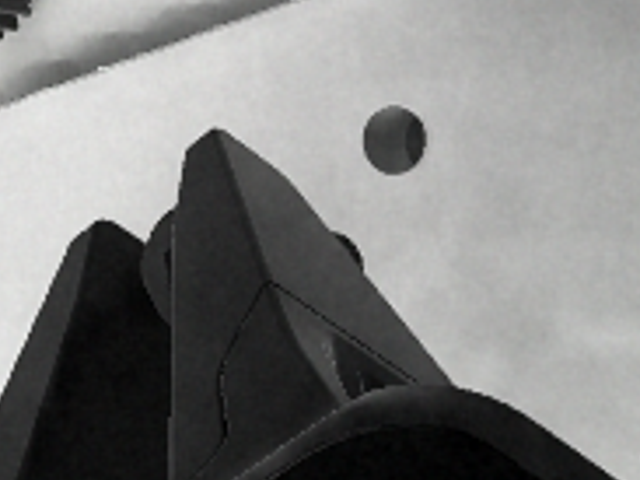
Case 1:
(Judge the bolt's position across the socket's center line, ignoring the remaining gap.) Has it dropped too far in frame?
Yes

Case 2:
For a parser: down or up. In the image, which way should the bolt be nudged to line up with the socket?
up

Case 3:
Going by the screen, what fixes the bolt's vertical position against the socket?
Bring it higher

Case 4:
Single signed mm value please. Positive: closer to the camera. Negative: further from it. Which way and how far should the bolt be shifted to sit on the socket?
-10.4
